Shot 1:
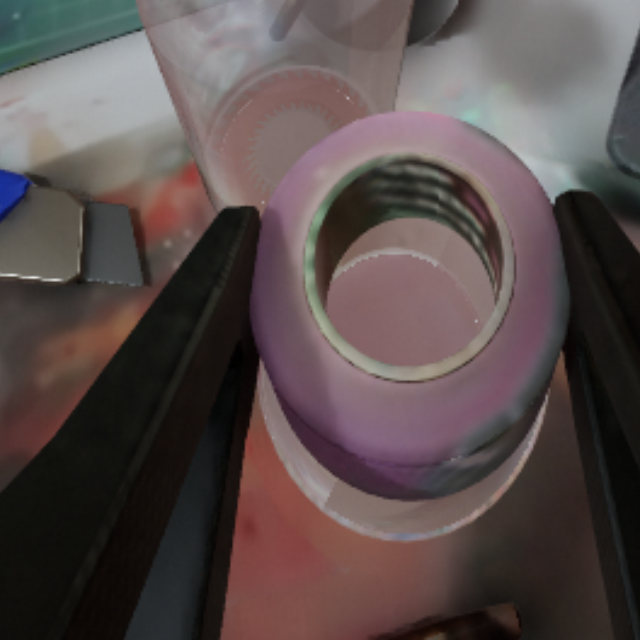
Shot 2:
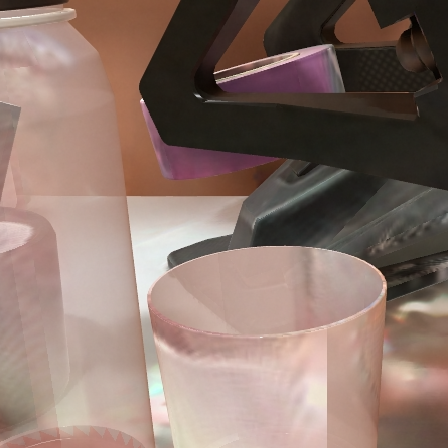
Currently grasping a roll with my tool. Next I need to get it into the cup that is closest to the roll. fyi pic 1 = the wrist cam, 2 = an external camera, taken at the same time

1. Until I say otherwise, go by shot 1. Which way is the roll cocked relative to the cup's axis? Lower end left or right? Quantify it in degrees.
4 degrees right
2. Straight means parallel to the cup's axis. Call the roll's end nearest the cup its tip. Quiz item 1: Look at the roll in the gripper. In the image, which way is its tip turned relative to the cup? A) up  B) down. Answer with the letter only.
B
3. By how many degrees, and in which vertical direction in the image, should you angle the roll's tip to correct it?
12° up
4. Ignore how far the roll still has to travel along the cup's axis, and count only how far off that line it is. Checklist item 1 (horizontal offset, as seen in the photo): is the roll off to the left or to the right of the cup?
Left
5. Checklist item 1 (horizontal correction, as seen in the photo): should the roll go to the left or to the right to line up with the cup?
Right
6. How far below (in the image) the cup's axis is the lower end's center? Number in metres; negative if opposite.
0.0005
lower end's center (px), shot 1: (410, 304)
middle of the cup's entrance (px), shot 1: (405, 330)
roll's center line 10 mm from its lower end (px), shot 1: (409, 274)
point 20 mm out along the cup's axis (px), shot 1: (411, 313)
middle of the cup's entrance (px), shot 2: (265, 285)
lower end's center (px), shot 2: (257, 148)
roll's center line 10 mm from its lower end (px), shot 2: (244, 104)
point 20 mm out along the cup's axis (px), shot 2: (260, 202)
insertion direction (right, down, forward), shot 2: [0.07, 0.94, 0.32]
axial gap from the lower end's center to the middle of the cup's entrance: 0.0326 m
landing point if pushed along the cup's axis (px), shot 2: (265, 287)
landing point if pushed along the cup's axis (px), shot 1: (400, 333)
